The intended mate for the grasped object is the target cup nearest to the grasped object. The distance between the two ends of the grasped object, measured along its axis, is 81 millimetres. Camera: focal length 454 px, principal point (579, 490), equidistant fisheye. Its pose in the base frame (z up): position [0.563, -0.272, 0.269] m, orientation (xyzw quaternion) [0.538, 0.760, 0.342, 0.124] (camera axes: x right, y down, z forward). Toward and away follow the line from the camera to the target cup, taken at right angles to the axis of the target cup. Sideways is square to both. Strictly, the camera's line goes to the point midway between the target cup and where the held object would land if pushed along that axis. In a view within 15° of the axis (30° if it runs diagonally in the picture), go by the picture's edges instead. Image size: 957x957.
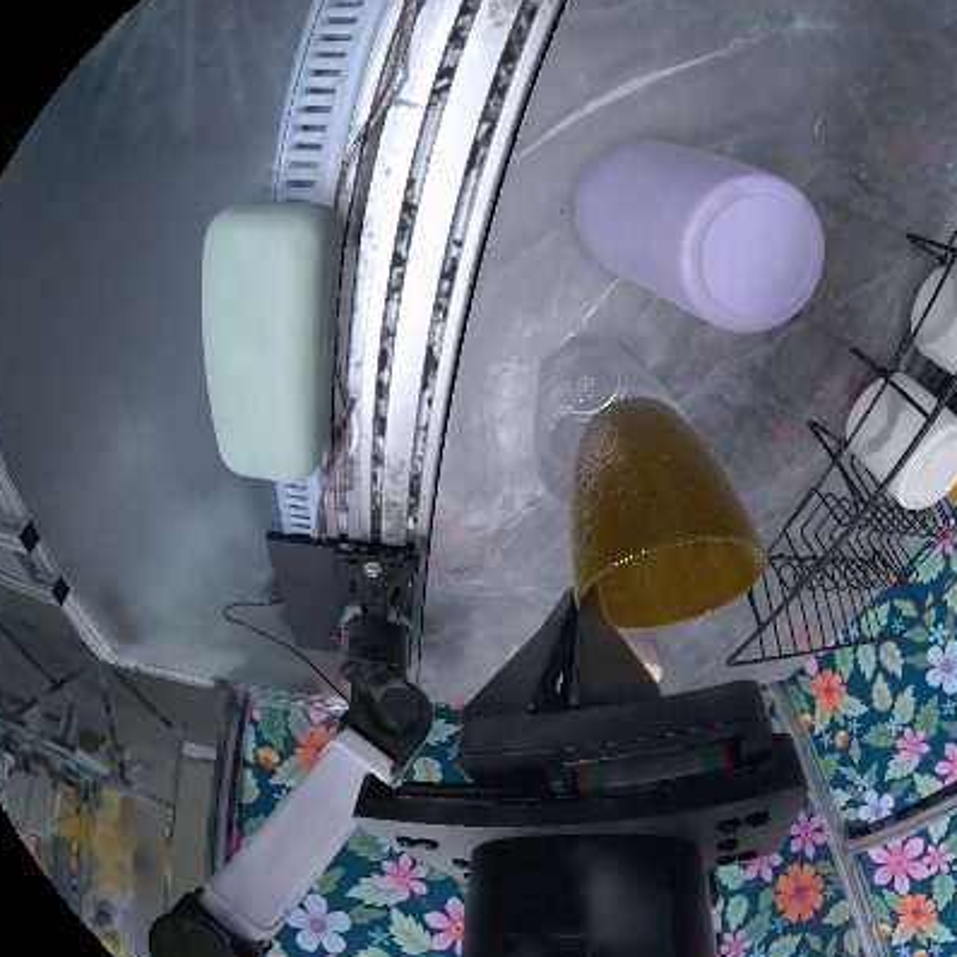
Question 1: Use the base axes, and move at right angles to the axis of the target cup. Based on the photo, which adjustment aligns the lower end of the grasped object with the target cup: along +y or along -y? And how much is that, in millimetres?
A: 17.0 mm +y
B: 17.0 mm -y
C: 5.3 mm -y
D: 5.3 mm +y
D

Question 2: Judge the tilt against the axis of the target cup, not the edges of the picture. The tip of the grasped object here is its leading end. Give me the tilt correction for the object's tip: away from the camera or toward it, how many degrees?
Away from the camera, 8°

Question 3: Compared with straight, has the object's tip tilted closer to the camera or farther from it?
Closer to the camera.

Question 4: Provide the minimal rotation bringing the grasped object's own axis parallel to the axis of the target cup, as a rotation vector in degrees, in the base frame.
[1, -10, 0]

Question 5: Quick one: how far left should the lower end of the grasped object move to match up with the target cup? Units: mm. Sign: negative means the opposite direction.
+11.2

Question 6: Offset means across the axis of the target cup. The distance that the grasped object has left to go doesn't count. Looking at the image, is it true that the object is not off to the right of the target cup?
No

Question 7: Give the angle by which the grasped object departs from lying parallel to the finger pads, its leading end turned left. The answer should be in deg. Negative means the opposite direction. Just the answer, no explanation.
+2

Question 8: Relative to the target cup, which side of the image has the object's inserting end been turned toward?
Right

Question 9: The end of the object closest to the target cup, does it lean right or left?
It leans right.

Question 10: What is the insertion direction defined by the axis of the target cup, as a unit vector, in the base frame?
[0.00, 0.00, -1.00]

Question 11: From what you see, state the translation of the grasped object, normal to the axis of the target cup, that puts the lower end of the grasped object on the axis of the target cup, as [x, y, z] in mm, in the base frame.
[21.0, 5.3, 0.0]

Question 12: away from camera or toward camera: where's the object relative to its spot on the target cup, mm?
toward camera, 18.5 mm

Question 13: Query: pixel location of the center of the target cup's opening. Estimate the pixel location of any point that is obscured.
(616, 458)

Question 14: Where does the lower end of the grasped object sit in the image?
(631, 435)

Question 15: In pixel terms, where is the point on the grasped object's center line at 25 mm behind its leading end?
(643, 475)

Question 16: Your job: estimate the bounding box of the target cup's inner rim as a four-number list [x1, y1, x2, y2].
[541, 392, 687, 513]

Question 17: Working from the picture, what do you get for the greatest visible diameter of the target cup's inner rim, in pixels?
150

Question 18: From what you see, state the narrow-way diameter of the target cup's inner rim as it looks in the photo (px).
115

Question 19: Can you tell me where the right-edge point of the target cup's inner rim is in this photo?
(686, 428)

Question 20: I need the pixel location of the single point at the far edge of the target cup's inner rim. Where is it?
(638, 505)

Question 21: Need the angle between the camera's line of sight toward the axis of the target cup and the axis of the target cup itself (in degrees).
40

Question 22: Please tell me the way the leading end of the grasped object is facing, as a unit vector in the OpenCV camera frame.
[-0.13, -0.78, 0.61]

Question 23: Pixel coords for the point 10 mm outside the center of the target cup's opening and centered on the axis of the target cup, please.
(621, 470)

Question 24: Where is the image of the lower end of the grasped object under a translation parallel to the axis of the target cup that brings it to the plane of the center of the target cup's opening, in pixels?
(625, 423)

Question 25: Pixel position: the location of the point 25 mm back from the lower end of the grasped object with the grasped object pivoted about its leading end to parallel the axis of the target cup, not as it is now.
(647, 468)
